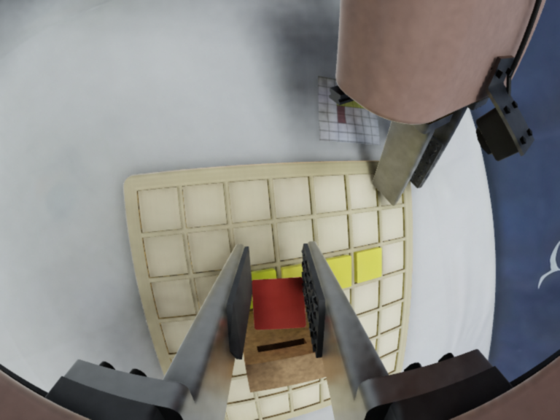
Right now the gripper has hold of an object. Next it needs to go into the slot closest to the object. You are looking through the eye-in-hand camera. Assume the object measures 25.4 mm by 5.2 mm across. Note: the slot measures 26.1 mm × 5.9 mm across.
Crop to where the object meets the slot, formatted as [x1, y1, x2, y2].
[210, 260, 340, 390]
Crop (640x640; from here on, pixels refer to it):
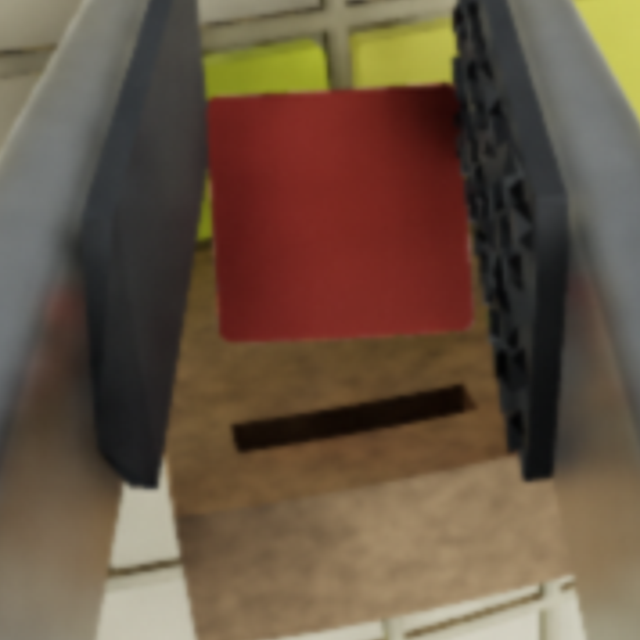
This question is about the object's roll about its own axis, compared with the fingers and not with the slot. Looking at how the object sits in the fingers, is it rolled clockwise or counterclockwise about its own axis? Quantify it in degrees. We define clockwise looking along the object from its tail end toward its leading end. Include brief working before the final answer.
Across its leading end, its midline runs from [222, 339] to [473, 326]
Square in the fingers, that would run from [222, 340] to [473, 325]
So it's rolled about 2° clockwise
So: Clockwise, 2 deg
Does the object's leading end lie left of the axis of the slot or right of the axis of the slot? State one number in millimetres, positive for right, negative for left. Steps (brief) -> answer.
Leading end at [347, 334], slot at [354, 419]
Gap along the axis ≈ 13.0 mm
Pushed straight in, it lands at [357, 437]
Its miss has a component of 1.5 px right
Scale that way ≈ 9.46 px/mm
Offset = 1.5 / 9.46 = 0.2 mm
So: 0.2
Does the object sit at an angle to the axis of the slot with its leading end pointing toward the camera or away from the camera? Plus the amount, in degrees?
Toward, 18 deg
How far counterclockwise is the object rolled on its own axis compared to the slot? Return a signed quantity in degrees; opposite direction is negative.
-13
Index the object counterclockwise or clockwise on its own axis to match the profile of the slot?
Counterclockwise
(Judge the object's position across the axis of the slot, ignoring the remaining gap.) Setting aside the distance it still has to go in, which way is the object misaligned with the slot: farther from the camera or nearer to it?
Nearer
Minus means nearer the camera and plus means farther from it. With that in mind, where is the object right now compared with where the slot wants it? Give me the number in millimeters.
-3.7 mm
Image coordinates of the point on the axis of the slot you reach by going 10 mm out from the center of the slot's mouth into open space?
[346, 342]
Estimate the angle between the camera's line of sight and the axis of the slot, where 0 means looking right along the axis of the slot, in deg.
57 deg
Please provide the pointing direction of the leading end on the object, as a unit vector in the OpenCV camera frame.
[0.06, 0.96, -0.26]
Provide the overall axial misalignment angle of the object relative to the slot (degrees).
18 deg
